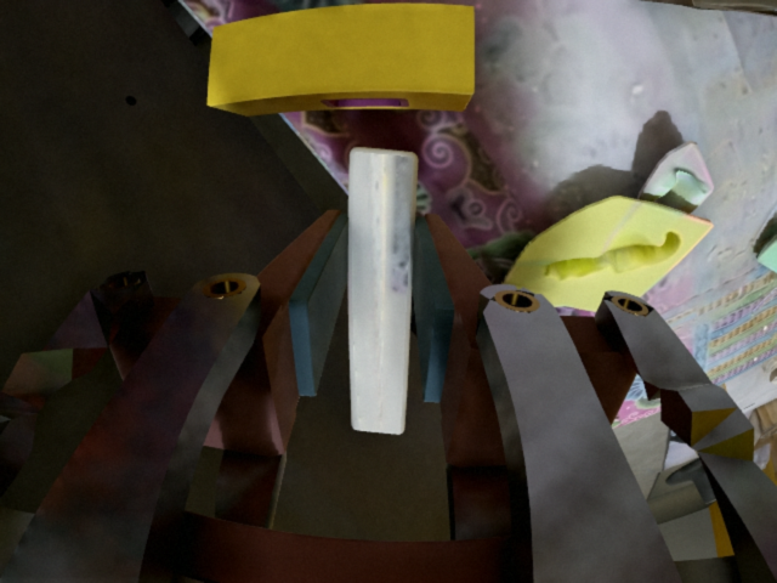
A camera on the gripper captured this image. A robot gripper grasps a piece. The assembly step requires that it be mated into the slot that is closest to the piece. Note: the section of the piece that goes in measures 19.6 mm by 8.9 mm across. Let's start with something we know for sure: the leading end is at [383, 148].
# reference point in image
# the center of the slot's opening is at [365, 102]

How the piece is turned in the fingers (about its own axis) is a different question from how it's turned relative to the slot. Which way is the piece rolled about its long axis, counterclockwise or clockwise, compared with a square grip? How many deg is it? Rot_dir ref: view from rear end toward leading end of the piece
counterclockwise, 1°

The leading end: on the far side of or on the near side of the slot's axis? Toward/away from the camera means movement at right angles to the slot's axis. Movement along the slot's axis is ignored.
near side

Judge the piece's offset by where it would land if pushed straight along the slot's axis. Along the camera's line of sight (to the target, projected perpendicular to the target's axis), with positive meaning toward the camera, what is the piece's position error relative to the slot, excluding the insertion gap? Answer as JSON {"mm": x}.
{"mm": 4.7}

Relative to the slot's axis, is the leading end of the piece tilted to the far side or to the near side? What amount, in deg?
0°

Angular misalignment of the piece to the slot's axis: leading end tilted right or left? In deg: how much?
right, 1°

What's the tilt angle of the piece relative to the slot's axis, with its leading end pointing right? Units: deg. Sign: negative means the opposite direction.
1

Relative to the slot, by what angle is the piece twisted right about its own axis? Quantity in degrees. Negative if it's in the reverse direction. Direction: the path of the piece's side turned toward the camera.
4

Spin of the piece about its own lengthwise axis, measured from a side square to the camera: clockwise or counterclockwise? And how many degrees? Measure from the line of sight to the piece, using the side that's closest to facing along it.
counterclockwise, 3°
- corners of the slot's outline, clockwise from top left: [327, 100], [399, 99], [401, 106], [335, 106]
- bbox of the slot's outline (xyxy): [327, 99, 401, 106]
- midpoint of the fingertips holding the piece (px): [381, 246]
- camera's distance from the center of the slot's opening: 11.5 cm
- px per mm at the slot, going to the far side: 0.6
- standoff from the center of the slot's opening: 14.7 mm
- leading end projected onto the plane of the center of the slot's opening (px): [384, 100]
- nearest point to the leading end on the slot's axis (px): [364, 149]
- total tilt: 1°
